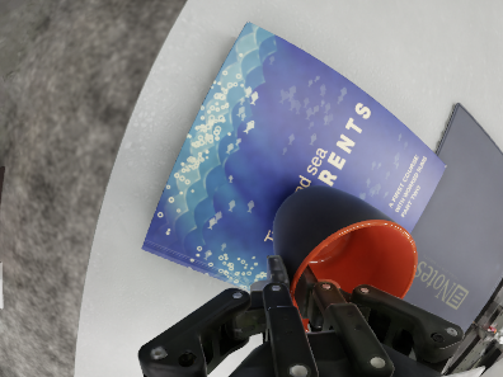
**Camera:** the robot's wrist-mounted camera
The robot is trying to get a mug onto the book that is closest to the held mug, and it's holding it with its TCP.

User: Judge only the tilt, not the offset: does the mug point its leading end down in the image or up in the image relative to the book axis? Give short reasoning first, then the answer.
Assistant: Leading end at [313, 225]
50 mm back along its center line: [336, 256]
If it were straight, that would be at [337, 250]
The difference has a component of 6.4 px down in the image
At about 1.32 px/mm, that's 6.4 / 1.32 = 4.8 mm
Its tail end leans asin(4.8 / 50) = 6° that way, so its leading end points up in the image
Answer: up

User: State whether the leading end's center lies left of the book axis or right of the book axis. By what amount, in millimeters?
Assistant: 4.3 mm left

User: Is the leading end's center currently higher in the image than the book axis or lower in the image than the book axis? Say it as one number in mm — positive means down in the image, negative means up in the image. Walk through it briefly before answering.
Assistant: Leading end at [313, 225], book at [316, 199]
Gap along the axis ≈ 9.9 mm
Pushed straight on, it lands at [309, 221]
Its miss has a component of 22.1 px down in the image
Scale that way ≈ 1.11 px/mm
Offset = 22.1 / 1.11 = 19.9 mm
Answer: 19.9
